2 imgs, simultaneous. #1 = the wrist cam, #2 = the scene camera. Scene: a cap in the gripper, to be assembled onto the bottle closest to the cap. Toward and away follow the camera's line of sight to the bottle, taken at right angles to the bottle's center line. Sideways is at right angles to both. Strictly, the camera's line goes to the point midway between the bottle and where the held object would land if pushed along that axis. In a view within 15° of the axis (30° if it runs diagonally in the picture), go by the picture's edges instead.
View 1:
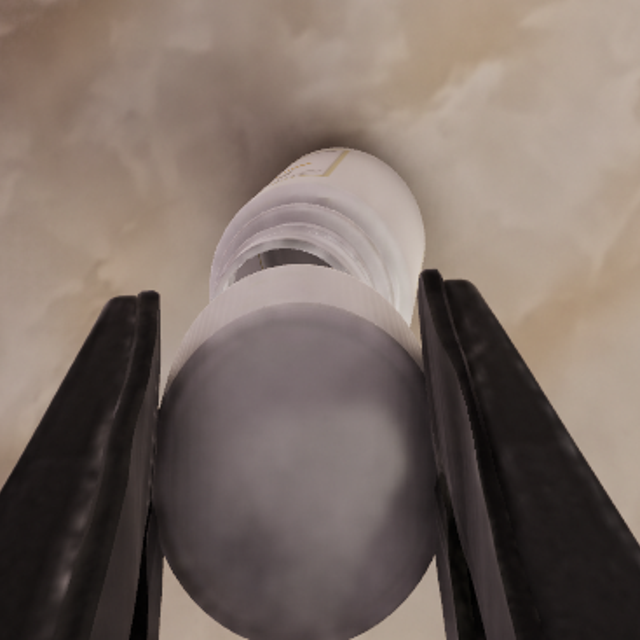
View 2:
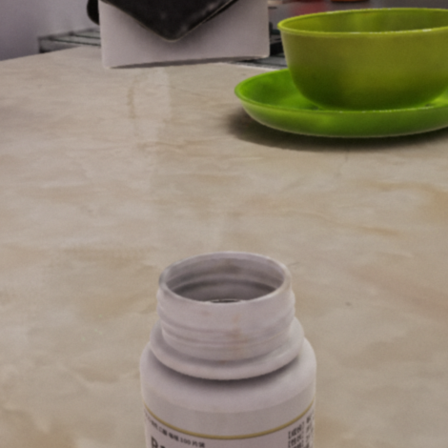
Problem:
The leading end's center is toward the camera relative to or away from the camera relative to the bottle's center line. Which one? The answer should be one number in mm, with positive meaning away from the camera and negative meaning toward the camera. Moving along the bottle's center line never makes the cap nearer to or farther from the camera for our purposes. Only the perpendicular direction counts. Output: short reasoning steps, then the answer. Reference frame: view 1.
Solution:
View 1: leading end at x=299, y=410, bottle at x=287, y=330
View 2: leading end at x=186, y=62, bottle at x=224, y=275
Let g be the gap along the axis, d the offset away from view 1's camera, and s the offset to the right in view 1
s ≈ 5.5 mm
In view 1 it looks 5.4 mm out along the axis: 0.36 g + 0.93 d - 0.05 s = 5.4
In view 2 it looks 36.9 mm out along the axis: 0.91 g - 0.15 d + 0.38 s = 36.9
Solving: g = 36.9 mm, d = -8.2 mm
=> -8.2
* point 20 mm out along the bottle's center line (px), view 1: x=255, y=386
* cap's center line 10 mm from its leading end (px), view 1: x=300, y=457
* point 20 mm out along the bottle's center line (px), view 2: x=221, y=169
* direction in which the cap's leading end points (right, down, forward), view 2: [0.07, 0.96, 0.27]
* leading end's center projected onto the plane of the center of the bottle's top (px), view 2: x=195, y=259
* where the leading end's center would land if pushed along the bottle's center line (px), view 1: x=346, y=300
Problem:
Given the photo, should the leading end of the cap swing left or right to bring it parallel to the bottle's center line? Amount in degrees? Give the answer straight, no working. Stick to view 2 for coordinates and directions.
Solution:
left, 1 deg
